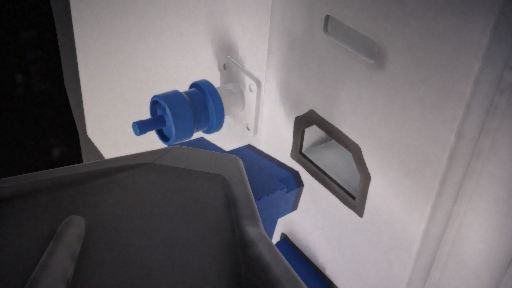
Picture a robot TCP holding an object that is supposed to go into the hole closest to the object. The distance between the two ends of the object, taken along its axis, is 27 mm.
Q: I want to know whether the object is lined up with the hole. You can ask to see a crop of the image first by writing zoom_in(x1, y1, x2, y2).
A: zoom_in(200, 20, 410, 230)
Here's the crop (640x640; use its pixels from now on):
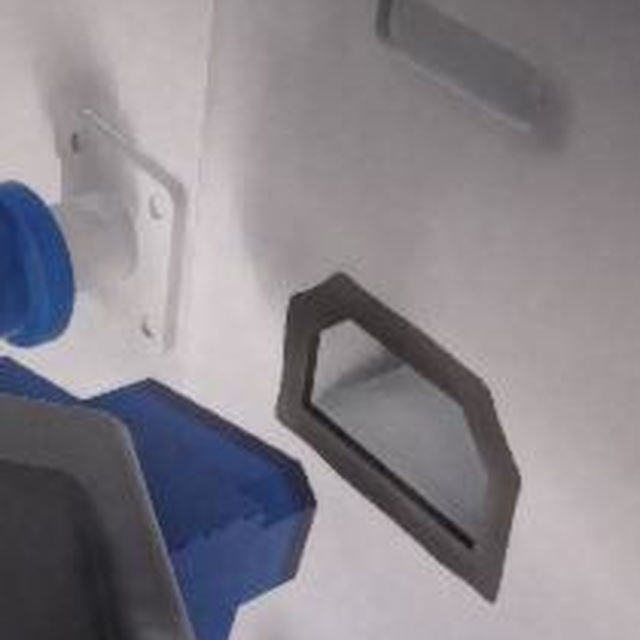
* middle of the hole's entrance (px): (392, 420)
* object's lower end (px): (210, 468)
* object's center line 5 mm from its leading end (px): (162, 488)
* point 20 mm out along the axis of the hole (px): (151, 518)
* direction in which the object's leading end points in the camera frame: [0.62, -0.21, 0.76]
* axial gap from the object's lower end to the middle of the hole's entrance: 13 mm
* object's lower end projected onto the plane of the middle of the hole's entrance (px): (365, 406)
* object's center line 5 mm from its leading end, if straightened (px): (147, 493)

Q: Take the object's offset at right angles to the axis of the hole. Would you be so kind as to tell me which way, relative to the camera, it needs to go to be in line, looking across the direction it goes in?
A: Toward the camera

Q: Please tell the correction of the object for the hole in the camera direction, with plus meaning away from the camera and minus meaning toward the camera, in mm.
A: -2 mm

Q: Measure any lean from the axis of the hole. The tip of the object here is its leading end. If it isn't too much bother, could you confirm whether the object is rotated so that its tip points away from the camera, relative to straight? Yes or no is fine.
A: Yes
